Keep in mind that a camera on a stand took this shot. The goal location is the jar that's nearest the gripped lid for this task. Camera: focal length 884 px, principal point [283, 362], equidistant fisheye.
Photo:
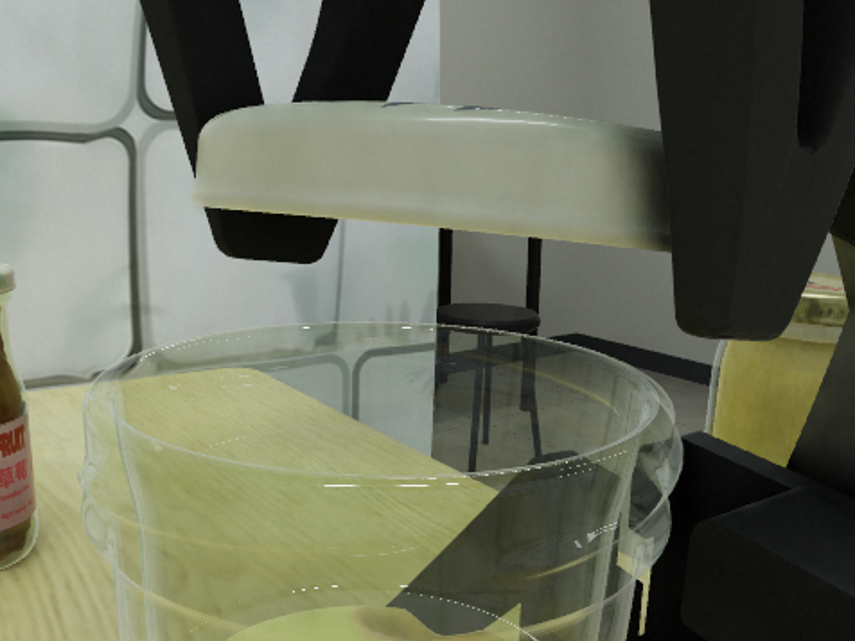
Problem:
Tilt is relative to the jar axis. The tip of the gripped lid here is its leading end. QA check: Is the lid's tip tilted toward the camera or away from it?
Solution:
The tip is tilted 4° toward the camera.
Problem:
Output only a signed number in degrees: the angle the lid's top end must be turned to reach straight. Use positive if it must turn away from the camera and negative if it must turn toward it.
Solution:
-4
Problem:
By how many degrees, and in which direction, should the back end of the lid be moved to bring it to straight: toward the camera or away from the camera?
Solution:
4°, toward the camera
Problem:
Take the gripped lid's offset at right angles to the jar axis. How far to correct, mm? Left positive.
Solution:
9.8 mm
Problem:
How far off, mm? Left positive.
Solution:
-9.8 mm
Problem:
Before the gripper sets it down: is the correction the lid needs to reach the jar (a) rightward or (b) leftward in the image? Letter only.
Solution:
b
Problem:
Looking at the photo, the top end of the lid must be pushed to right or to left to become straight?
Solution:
left
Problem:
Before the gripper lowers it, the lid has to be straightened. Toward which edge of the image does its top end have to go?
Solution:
Left
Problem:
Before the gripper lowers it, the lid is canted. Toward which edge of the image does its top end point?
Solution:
Right
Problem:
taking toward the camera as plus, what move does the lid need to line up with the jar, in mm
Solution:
+11.7 mm
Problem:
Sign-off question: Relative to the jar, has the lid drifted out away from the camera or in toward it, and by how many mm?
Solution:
Out away from the camera, 11.7 mm
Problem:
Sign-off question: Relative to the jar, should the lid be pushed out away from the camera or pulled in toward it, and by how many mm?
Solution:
In toward the camera, 11.7 mm
